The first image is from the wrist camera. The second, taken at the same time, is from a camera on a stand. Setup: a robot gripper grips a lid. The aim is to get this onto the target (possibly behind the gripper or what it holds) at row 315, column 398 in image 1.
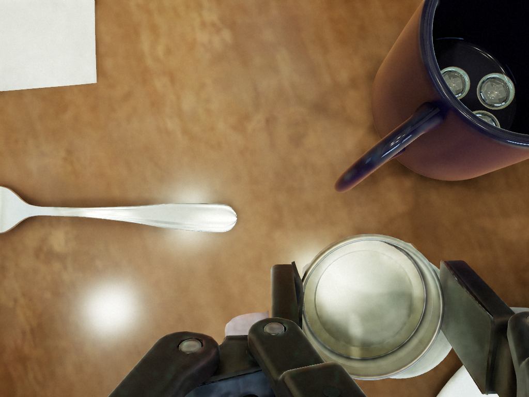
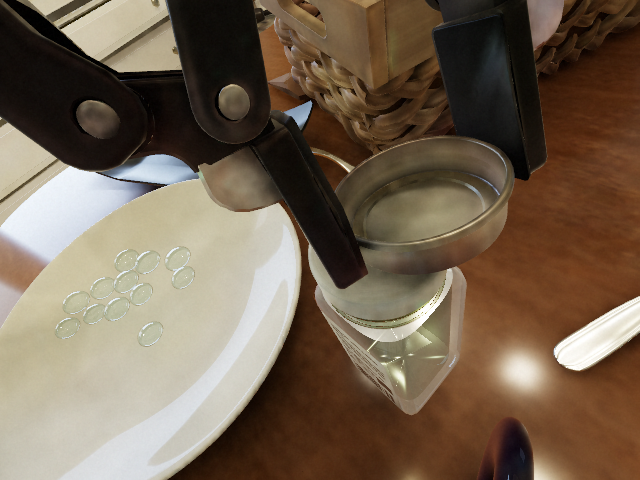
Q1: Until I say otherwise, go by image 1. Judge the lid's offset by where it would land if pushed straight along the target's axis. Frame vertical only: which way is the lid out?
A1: Toward the top

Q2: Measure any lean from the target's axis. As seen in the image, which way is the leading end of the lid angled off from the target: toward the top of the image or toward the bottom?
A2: top

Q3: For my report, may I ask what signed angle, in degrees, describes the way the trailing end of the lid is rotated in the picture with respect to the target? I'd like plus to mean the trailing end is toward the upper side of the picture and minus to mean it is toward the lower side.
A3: -11.4°

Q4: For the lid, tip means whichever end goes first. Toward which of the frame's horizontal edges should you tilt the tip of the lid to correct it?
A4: Toward the bottom edge

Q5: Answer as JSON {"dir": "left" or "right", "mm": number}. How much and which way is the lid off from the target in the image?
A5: {"dir": "left", "mm": 12.3}

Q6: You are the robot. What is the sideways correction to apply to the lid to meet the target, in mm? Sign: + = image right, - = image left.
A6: +12.3 mm
